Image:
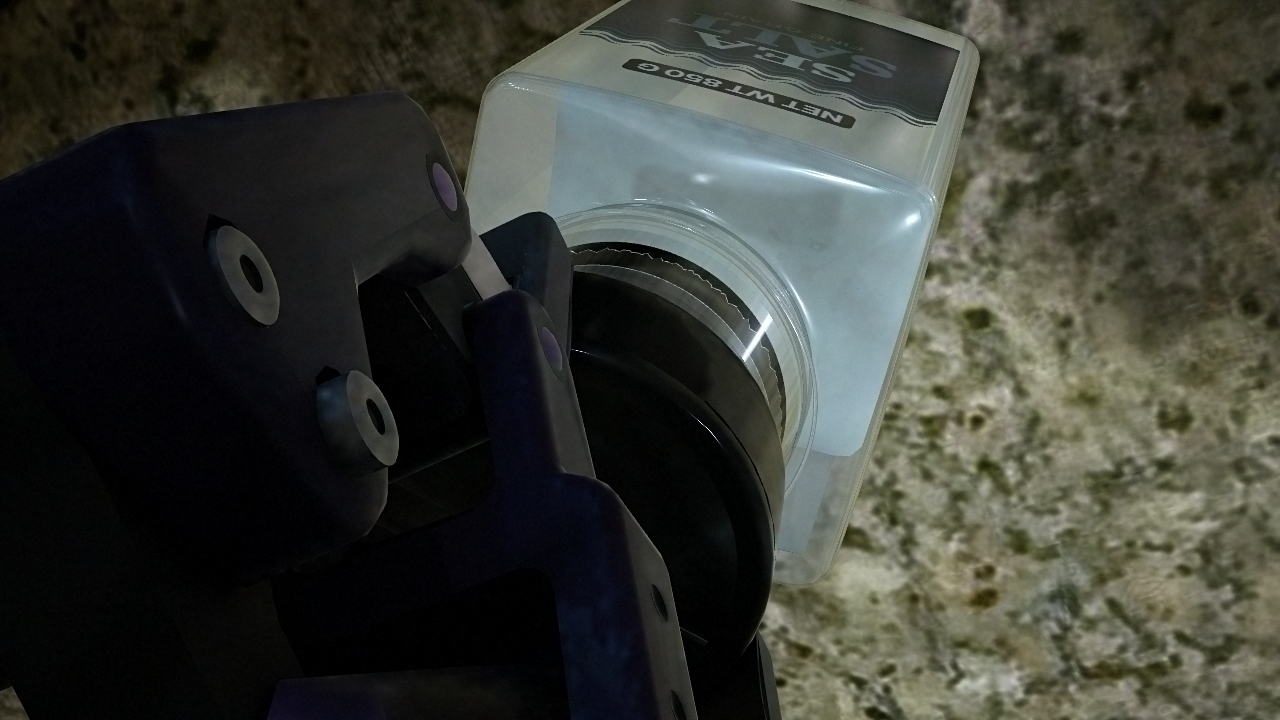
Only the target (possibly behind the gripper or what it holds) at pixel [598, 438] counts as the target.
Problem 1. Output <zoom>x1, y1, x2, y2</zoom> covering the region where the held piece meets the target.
<zoom>350, 0, 1070, 720</zoom>
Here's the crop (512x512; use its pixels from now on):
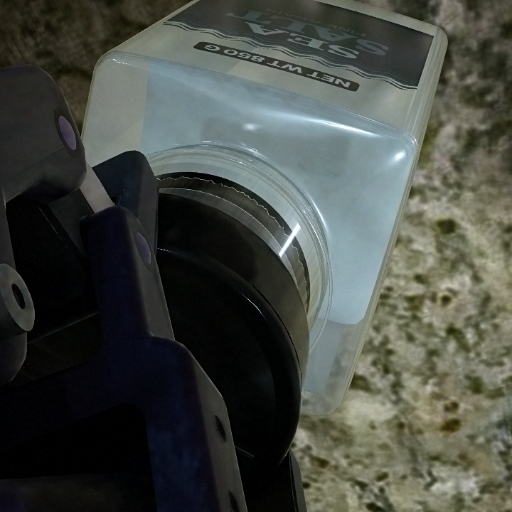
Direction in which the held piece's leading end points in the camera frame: [0.16, -0.45, 0.88]
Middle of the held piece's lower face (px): (155, 331)
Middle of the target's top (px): (176, 311)
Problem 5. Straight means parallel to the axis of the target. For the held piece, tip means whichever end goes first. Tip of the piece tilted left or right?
Left
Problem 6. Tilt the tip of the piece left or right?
Right
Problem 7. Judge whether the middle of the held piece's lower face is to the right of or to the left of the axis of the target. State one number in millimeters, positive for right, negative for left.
1.2
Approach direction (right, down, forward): [0.25, -0.37, 0.90]
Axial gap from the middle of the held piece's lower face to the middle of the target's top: 17.5 mm
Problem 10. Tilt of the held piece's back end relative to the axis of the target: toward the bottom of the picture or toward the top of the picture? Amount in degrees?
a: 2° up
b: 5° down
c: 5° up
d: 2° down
b
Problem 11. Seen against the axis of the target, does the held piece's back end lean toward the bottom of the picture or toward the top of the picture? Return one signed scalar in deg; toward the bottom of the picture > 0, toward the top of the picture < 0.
5
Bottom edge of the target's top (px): (177, 421)
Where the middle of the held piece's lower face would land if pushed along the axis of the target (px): (182, 292)
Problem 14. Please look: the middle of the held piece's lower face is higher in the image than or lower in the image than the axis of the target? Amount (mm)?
Higher, 4.3 mm
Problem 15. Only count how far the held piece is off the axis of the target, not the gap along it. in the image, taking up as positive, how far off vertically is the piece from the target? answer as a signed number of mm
+4.3 mm
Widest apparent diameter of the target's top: 251 px
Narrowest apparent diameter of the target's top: 217 px
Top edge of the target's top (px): (175, 191)
